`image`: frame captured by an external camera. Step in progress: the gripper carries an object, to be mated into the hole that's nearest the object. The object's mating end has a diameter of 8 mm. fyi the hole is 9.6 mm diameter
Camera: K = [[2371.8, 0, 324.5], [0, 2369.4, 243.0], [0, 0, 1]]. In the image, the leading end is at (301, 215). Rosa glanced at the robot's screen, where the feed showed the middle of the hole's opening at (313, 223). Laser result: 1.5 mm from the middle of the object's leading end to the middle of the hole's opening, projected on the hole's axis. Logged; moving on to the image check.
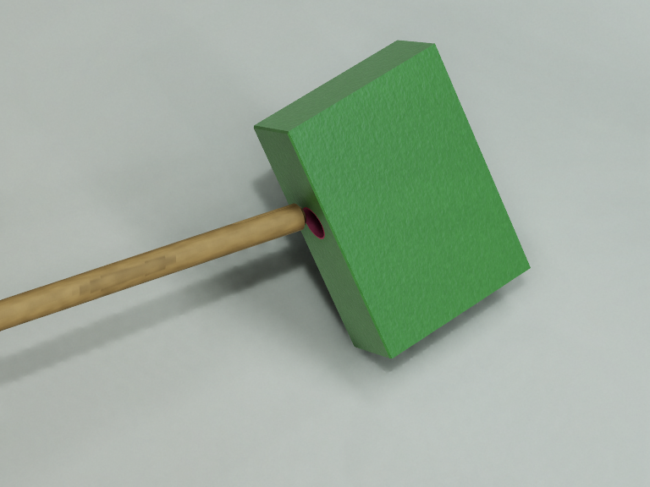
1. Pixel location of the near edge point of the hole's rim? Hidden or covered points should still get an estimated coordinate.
(318, 220)

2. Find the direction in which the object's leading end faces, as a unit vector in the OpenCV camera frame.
[0.86, -0.29, 0.43]

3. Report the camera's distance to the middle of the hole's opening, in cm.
67.5 cm

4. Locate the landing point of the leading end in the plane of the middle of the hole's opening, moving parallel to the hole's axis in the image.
(305, 212)

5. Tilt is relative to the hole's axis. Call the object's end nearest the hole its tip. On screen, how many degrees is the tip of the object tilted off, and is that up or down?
12°, down

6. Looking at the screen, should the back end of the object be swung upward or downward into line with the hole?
downward

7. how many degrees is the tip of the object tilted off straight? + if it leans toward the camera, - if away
-5°

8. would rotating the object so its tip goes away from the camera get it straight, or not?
no
